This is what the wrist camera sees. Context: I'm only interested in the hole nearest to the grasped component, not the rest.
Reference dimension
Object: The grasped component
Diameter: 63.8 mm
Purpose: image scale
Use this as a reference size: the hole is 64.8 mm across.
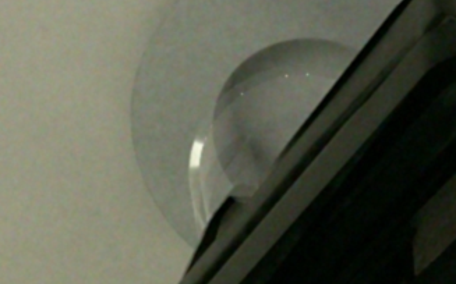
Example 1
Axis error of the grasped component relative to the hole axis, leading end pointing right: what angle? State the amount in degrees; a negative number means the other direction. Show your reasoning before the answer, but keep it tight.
Leading end at [300, 169]
10 mm back along its center line: [304, 185]
If it were straight, that would be at [295, 185]
The difference has a component of 7.8 px right
At about 3.61 px/mm, that's 7.8 / 3.61 = 2.2 mm
Its tail end leans asin(2.2 / 10) = 13° that way, so its leading end points left
So: -13

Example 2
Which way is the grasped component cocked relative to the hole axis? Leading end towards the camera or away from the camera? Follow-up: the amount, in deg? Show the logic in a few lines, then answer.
Leading end at [300, 169]
10 mm back along its center line: [304, 185]
If it were straight, that would be at [295, 185]
The difference has a component of 2.6 px towards the camera
At about 3.24 px/mm, that's 2.6 / 3.24 = 0.8 mm
Its tail end leans asin(0.8 / 10) = 5° that way, so its leading end points away from the camera
So: 5° away

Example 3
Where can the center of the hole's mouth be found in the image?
[312, 135]

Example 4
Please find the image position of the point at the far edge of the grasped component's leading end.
[273, 266]

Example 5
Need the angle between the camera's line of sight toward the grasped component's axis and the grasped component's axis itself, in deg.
26

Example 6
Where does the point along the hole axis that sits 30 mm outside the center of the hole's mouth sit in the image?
[299, 178]

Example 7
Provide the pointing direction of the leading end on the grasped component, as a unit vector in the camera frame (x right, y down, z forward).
[-0.12, -0.25, 0.96]

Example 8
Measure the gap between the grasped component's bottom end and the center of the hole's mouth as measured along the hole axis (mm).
24.5

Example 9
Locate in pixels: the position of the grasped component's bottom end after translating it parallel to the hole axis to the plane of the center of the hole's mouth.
[310, 135]

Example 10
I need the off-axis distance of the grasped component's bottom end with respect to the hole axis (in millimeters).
0.4
